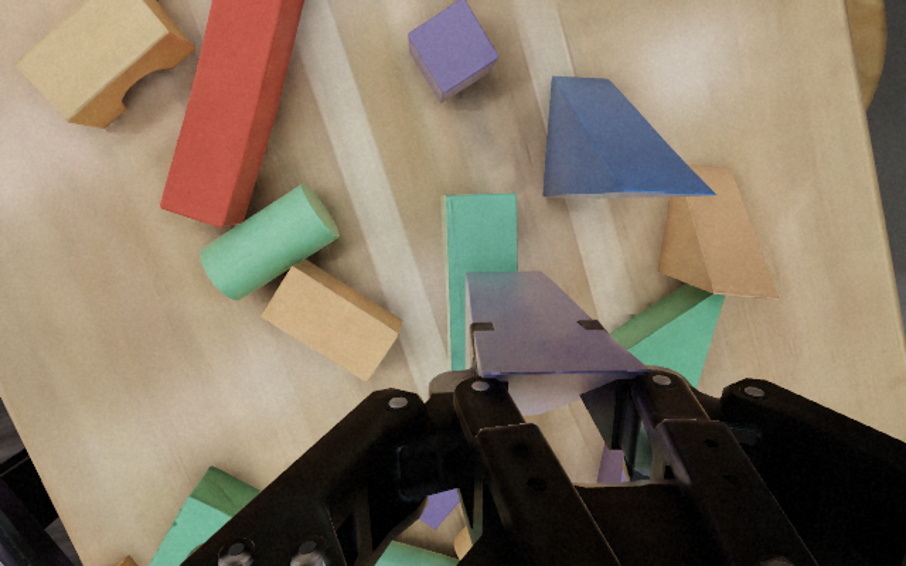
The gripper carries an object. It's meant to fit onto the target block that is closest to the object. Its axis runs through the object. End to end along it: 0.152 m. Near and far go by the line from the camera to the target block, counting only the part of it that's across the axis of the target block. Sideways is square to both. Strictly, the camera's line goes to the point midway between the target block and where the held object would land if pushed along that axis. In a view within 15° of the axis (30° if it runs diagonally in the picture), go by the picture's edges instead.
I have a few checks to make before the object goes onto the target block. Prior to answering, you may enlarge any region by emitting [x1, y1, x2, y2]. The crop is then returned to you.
[300, 60, 760, 520]
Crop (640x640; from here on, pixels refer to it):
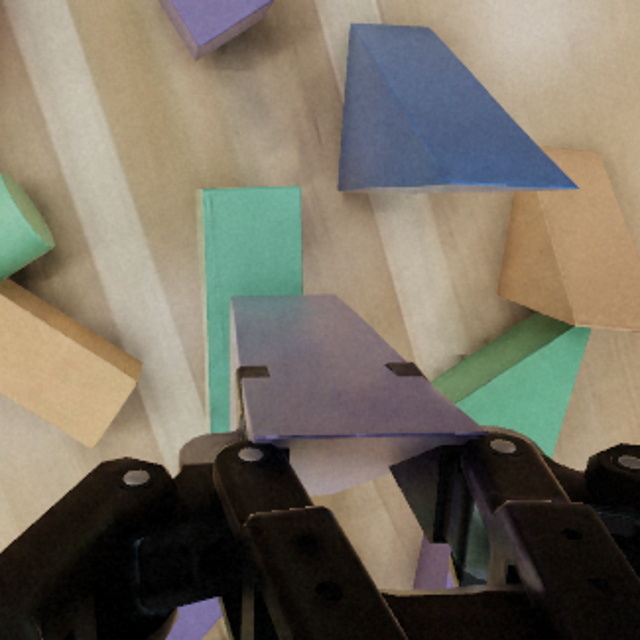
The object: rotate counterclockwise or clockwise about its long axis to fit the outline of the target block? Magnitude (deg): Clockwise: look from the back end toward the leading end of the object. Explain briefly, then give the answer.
Across its leading end, its midline runs from (229, 397) to (332, 395)
Matched to the target block, that would run from (229, 398) to (332, 394)
So it's rolled about 1° clockwise
=> Counterclockwise, 1°
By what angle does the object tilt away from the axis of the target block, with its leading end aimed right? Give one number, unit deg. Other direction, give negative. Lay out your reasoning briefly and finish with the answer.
Leading end at (281, 396)
50 mm back along its center line: (302, 444)
If it were straight, that would be at (304, 442)
The difference has a component of 2.6 px left
At about 3.37 px/mm, that's 2.6 / 3.37 = 0.8 mm
Its back end leans asin(0.8 / 50) = 1° that way, so its leading end points right
=> 1
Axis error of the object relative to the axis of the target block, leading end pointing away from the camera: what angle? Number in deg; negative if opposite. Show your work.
If it were straight, the object would be seen about 18° from end-on
It's seen about 18° from end-on
Its back end leans 18 - 18 = 0°
=> 0
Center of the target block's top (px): (256, 386)
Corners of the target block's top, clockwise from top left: (201, 187), (303, 185), (306, 567), (213, 572)
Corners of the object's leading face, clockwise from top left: (229, 294), (335, 293), (330, 493), (229, 495)
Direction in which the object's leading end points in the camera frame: [-0.04, -0.17, 0.98]
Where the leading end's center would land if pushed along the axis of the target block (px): (275, 384)
